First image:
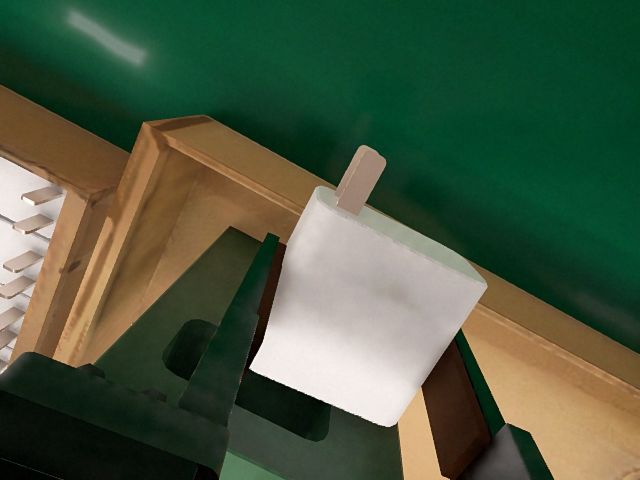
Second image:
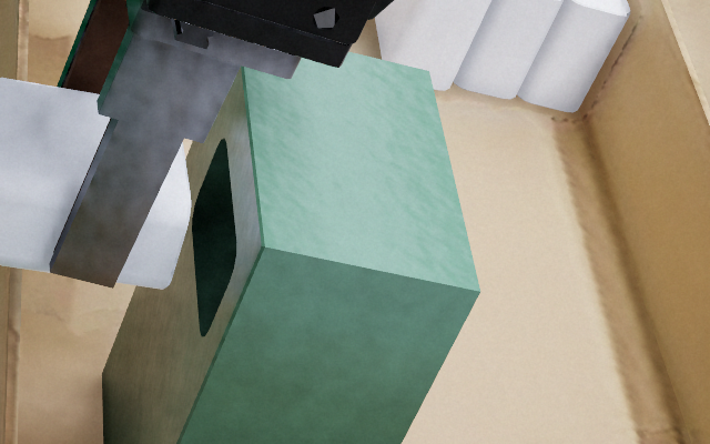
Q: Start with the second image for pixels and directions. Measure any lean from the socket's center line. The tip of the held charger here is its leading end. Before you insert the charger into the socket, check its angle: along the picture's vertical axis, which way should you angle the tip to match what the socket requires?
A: Down
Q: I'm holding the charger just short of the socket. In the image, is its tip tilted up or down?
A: Up
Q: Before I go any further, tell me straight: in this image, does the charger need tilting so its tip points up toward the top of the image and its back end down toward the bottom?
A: No
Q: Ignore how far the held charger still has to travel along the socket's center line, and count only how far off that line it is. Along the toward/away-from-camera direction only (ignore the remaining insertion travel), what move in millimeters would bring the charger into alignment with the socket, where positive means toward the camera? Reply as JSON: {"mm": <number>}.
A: {"mm": 15.5}
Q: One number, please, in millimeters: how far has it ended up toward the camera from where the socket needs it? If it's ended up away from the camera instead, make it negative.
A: -15.5 mm
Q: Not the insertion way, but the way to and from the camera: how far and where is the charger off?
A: 15.5 mm too far from the camera
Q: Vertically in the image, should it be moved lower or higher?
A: Lower
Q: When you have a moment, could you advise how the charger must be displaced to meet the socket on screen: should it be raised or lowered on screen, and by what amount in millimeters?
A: Lowered, 7.4 mm
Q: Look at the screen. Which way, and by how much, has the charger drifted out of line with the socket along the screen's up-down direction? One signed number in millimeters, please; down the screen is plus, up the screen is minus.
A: -7.4 mm
